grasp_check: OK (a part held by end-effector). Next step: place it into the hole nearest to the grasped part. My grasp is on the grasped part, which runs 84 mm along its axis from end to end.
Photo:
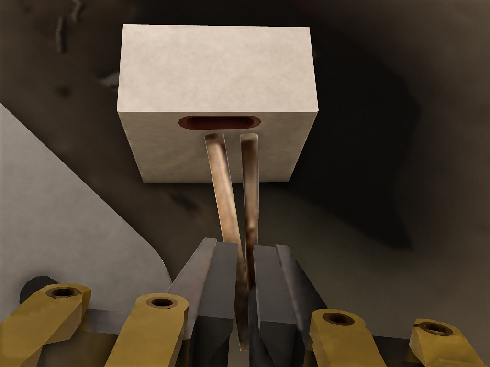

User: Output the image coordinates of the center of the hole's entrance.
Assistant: (219, 122)

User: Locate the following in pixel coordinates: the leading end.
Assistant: (231, 134)

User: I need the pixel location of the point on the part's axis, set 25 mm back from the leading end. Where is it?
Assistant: (237, 189)

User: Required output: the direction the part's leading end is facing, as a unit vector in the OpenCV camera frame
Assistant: [-0.10, -0.91, 0.40]

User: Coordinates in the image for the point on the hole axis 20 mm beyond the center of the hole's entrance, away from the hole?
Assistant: (220, 168)

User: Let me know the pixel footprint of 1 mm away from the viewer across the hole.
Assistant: 1.2

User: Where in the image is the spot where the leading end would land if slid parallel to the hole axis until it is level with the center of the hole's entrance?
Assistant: (230, 130)

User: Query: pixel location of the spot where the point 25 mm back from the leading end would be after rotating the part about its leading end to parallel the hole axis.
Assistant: (232, 190)

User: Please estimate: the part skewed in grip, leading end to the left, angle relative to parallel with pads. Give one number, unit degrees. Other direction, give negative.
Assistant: +11.1

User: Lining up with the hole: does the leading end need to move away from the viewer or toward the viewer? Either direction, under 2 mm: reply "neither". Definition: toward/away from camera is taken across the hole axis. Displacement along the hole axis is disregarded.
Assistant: Toward

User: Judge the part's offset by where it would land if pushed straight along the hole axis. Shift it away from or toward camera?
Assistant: Toward

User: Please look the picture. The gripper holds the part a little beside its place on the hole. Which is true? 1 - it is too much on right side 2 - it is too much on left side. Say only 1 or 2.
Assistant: 1

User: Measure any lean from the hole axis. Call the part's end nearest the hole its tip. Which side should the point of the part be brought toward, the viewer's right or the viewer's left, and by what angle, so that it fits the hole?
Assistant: The viewer's right, 3.8°

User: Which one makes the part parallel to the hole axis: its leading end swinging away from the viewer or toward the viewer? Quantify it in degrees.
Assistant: 2.0° toward

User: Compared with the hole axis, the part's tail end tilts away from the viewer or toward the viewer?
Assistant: Toward
